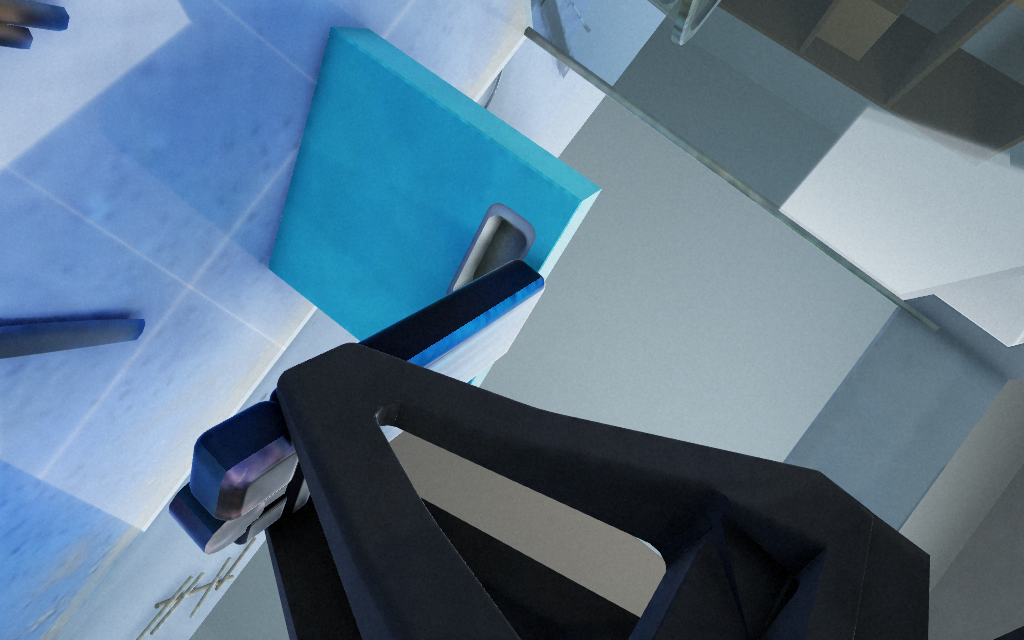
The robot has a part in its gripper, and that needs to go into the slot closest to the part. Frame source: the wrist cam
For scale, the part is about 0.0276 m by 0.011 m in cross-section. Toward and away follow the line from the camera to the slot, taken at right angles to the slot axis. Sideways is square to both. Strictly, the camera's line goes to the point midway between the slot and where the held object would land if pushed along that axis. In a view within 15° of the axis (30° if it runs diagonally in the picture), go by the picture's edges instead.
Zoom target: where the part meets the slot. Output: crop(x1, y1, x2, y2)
crop(120, 80, 680, 640)
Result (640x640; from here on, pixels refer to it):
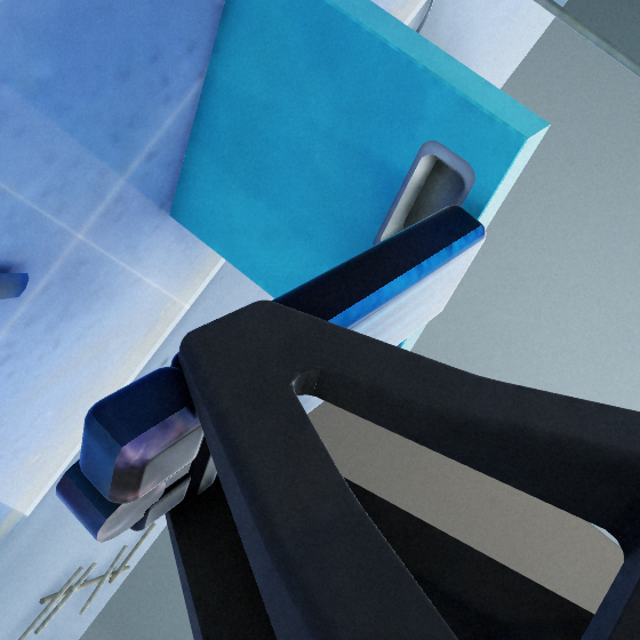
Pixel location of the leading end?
(449, 257)
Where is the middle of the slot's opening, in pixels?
(420, 214)
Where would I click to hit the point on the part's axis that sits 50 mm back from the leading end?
(290, 361)
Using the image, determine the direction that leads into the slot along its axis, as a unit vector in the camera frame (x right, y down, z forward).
[0.43, -0.38, 0.82]
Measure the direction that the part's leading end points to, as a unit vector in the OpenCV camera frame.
[0.52, -0.36, 0.77]
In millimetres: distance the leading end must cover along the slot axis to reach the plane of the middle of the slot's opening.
3.8 mm
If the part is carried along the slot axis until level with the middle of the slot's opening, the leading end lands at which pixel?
(456, 251)
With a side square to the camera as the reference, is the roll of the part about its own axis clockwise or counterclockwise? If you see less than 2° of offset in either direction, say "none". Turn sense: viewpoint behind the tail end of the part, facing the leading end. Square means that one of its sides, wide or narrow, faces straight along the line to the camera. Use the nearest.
Counterclockwise
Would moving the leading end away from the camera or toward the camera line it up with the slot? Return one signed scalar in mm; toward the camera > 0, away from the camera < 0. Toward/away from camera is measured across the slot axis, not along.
-1.8
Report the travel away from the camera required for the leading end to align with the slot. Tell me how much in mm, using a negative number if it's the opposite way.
1.8
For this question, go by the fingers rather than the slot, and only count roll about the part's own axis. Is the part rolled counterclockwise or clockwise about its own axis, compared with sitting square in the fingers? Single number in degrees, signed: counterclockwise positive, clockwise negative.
-3
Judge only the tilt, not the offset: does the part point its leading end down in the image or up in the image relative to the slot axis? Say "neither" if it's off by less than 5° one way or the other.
neither
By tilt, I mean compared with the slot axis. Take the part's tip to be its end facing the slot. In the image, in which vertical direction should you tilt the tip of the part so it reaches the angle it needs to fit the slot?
Up
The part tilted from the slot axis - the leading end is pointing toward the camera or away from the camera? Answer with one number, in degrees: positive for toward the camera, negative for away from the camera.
5
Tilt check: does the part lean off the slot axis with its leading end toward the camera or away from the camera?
Toward
